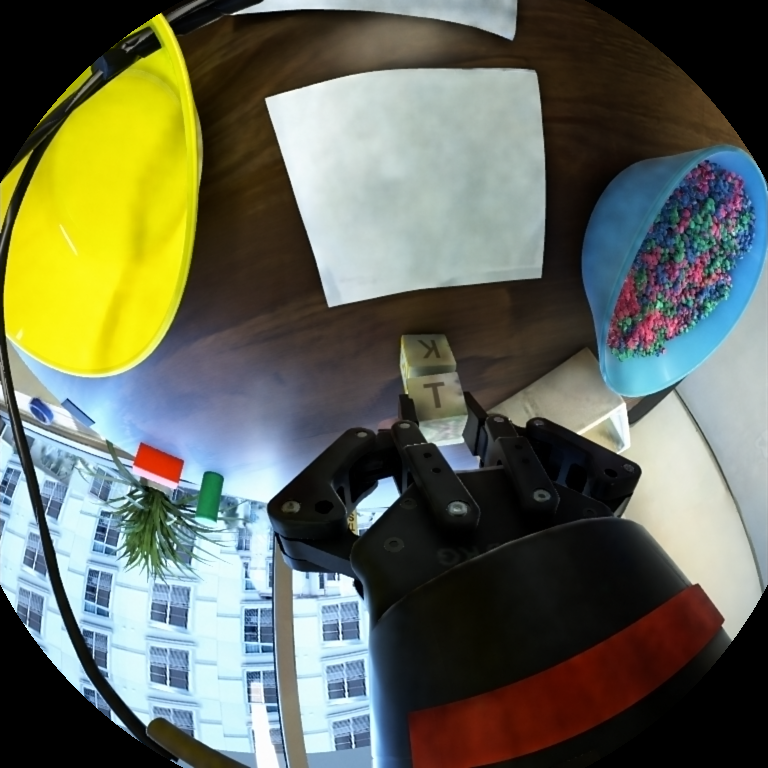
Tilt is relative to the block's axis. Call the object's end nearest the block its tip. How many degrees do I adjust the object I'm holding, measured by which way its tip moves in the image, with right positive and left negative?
-2.7°
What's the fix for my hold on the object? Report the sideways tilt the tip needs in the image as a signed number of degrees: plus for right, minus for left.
-2.7°
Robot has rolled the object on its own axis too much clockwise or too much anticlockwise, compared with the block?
anticlockwise
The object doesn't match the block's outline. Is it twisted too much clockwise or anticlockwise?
anticlockwise
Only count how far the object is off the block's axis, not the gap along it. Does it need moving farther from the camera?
No.
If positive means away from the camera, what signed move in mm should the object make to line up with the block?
-1.5 mm
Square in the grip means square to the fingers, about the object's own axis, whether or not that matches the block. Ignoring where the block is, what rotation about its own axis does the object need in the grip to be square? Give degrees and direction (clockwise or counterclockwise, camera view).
8.2° clockwise
